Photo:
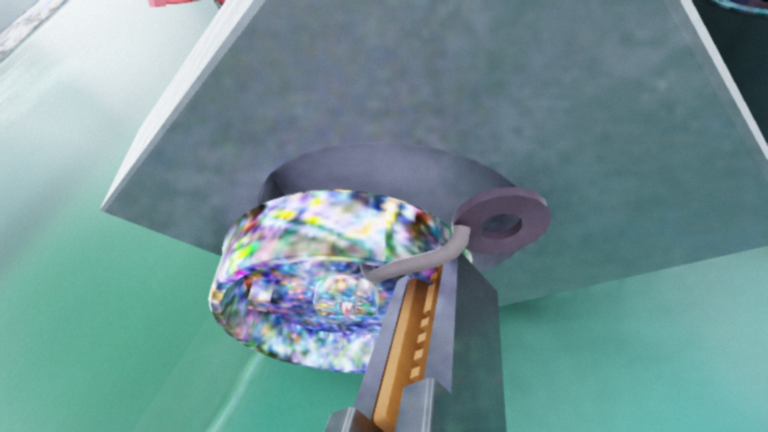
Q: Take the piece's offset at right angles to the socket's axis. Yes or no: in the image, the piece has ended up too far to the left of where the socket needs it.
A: Yes
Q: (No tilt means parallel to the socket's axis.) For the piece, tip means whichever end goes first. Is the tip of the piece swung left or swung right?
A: It's swung left.
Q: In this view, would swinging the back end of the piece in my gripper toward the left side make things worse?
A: No
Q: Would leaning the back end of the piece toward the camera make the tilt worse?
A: Yes
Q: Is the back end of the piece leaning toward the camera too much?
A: Yes
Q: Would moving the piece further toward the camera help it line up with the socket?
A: Yes
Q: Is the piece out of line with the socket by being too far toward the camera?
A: No
